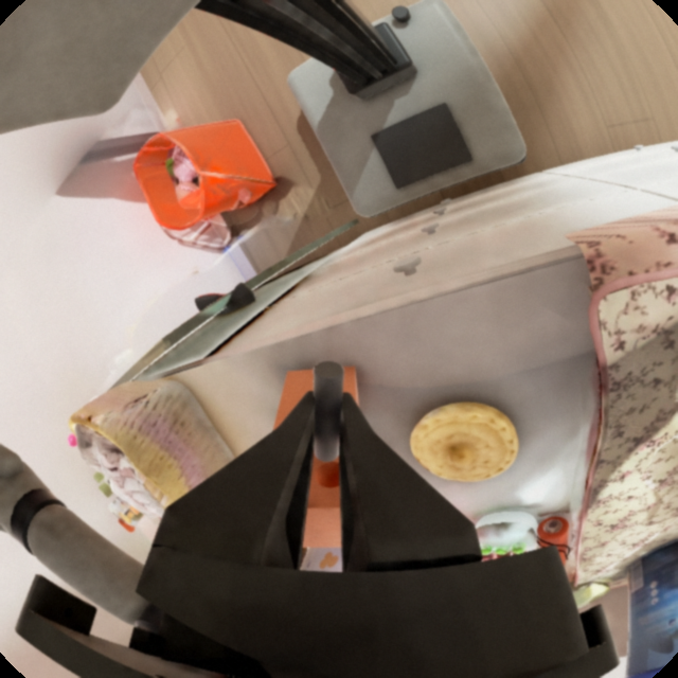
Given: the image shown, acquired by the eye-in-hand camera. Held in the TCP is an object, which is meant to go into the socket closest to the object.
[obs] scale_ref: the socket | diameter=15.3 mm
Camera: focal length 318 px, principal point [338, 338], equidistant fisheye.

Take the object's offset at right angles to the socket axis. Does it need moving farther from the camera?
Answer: Yes.

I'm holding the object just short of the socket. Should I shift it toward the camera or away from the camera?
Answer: I should shift it away from the camera.

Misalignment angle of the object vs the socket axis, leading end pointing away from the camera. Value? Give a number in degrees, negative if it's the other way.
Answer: 2.9

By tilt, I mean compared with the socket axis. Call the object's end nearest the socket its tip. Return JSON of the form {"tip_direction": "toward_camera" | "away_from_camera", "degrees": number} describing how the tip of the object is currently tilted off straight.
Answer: {"tip_direction": "away_from_camera", "degrees": 2.9}

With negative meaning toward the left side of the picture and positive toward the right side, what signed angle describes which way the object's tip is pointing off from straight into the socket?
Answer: -8.6°
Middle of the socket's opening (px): [331, 474]
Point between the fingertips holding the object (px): [328, 404]
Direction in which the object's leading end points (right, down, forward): [-0.04, 0.86, 0.52]
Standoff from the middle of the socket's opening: 20.3 mm
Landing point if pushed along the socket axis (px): [333, 481]
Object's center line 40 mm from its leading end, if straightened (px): [309, 378]
